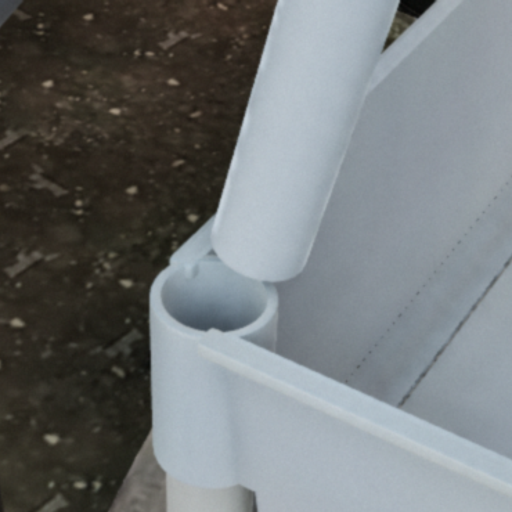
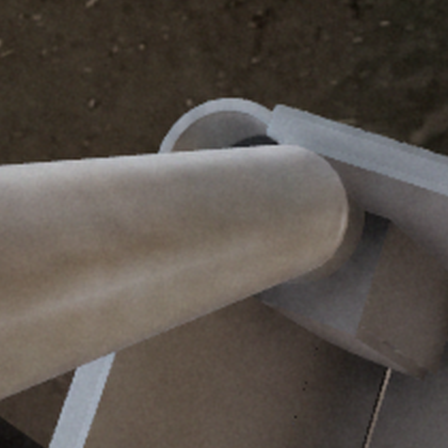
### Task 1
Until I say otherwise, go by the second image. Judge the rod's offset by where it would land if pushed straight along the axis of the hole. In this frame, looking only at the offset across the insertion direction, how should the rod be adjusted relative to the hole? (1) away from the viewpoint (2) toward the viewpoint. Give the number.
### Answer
1
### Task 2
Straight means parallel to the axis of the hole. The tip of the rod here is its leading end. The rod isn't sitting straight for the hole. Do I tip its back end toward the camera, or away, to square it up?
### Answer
Away
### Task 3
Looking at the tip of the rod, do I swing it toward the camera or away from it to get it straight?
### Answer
Toward
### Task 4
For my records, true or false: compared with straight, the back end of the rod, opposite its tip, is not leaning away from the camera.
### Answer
True
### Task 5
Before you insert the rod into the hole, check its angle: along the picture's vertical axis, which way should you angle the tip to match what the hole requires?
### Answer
Down
